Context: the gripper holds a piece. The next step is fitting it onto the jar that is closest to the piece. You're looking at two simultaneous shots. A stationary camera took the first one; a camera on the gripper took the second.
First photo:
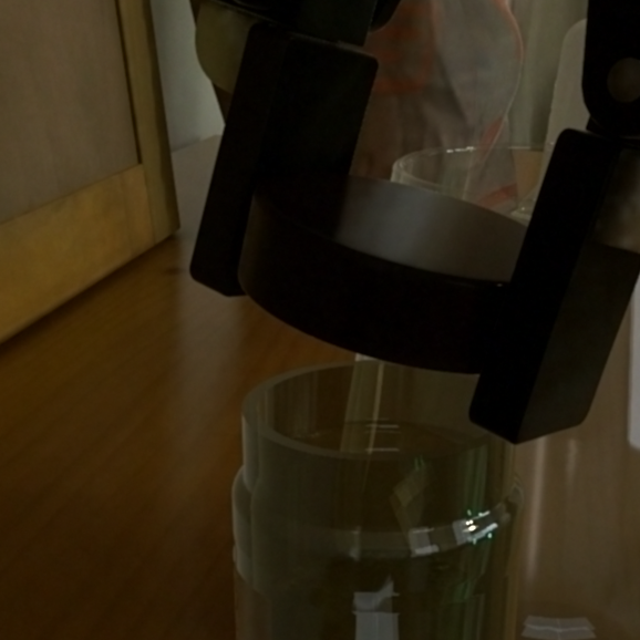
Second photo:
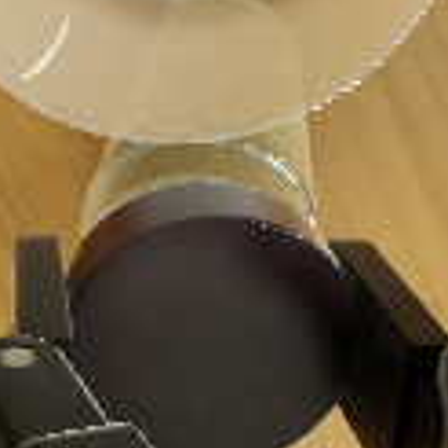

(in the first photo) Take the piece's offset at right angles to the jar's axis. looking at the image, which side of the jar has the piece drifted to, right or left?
right
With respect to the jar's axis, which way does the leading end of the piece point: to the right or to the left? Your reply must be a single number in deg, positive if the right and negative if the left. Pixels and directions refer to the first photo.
-12
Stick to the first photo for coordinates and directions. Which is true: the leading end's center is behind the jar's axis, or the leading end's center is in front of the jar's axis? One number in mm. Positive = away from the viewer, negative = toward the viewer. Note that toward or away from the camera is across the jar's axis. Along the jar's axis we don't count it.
+2
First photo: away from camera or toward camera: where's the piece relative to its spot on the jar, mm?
away from camera, 2 mm
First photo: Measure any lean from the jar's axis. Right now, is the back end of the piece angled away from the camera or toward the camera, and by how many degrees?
Toward the camera, 3 degrees
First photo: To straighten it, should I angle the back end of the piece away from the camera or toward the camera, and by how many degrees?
Away from the camera, 3 degrees
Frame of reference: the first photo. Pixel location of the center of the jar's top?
(381, 404)
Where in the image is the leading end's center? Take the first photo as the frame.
(397, 305)
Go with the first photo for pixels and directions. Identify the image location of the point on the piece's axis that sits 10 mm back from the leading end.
(415, 237)
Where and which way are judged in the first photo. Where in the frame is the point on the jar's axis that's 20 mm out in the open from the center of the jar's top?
(383, 265)
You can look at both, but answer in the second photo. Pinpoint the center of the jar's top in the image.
(195, 274)
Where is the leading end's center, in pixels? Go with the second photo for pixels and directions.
(196, 310)
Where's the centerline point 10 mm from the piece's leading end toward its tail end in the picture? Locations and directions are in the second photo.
(207, 347)
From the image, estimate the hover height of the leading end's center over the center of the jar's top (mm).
14
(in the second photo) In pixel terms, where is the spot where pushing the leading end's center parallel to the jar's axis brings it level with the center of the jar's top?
(199, 261)
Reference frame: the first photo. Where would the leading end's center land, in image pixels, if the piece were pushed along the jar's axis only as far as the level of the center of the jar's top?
(395, 400)
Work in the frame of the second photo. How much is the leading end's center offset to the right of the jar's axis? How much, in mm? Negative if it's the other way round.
+1
